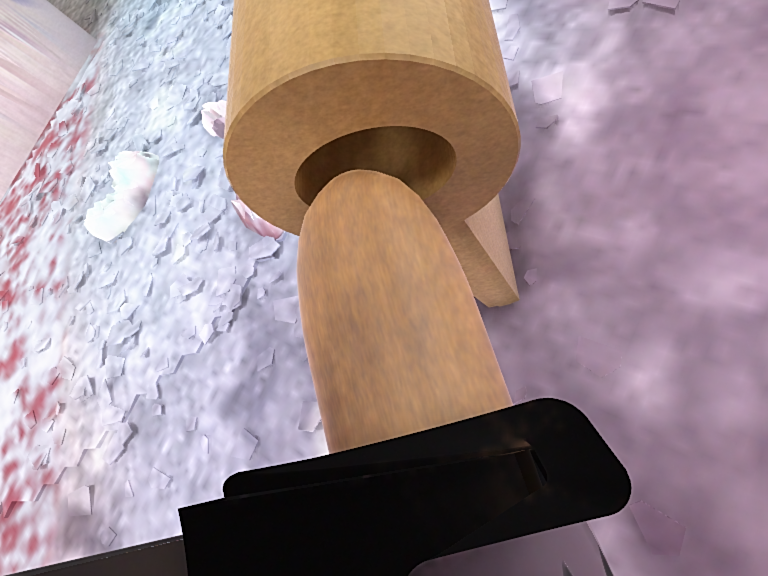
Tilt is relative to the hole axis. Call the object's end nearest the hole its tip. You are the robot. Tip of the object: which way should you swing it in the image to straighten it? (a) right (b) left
a

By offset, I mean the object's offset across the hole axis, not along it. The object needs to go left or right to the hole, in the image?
Right

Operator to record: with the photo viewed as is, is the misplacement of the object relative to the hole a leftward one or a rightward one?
Leftward

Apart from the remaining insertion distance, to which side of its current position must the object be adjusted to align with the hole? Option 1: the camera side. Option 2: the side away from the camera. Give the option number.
2

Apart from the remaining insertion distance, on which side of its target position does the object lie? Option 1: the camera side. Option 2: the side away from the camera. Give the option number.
1

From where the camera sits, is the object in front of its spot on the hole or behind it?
in front

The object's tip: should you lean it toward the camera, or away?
away

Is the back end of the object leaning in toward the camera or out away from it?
away
